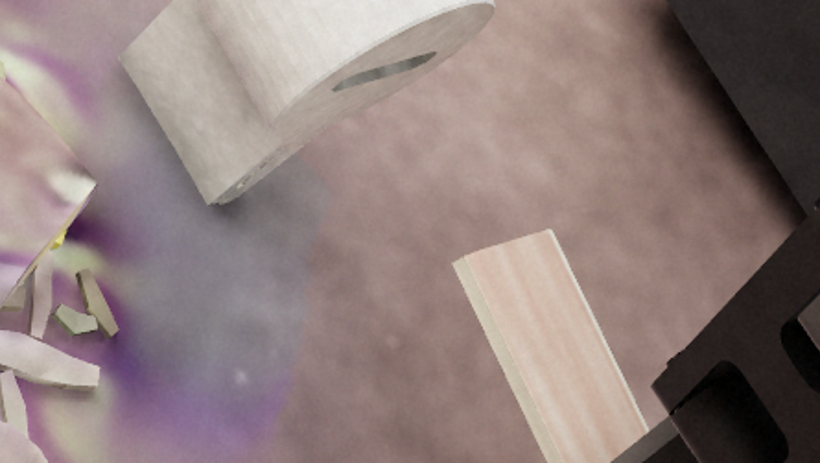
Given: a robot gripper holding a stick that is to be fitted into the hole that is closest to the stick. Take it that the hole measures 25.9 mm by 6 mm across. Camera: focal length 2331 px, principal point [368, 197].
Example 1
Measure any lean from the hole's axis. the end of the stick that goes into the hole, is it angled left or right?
right
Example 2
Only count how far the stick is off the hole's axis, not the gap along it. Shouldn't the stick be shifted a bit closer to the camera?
No
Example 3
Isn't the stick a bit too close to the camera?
Yes
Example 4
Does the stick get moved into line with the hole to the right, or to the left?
left
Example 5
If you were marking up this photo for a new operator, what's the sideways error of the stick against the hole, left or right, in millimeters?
Right, 2.2 mm
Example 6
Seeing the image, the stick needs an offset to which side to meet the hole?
The left
